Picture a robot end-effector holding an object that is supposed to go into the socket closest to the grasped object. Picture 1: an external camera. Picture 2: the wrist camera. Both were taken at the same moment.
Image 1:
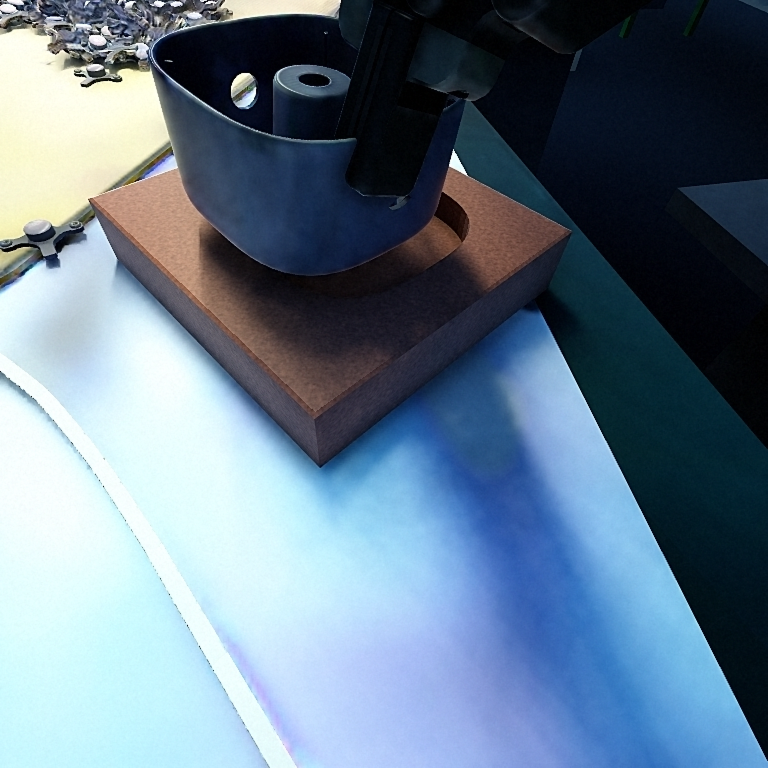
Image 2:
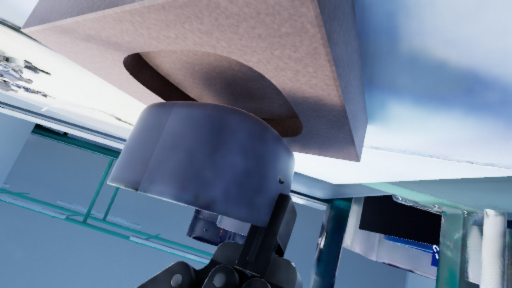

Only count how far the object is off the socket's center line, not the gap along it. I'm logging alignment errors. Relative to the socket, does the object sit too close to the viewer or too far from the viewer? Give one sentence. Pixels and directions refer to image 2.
It sits too far from the viewer.
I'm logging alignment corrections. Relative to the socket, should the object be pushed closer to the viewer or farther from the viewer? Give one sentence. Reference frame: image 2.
It should be pushed closer to the viewer.
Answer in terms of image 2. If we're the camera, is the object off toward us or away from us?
away from us
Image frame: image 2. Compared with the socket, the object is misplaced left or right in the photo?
Right
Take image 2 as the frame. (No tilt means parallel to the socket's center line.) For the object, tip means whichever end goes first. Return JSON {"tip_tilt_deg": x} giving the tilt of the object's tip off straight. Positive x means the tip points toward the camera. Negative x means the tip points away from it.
{"tip_tilt_deg": -4}
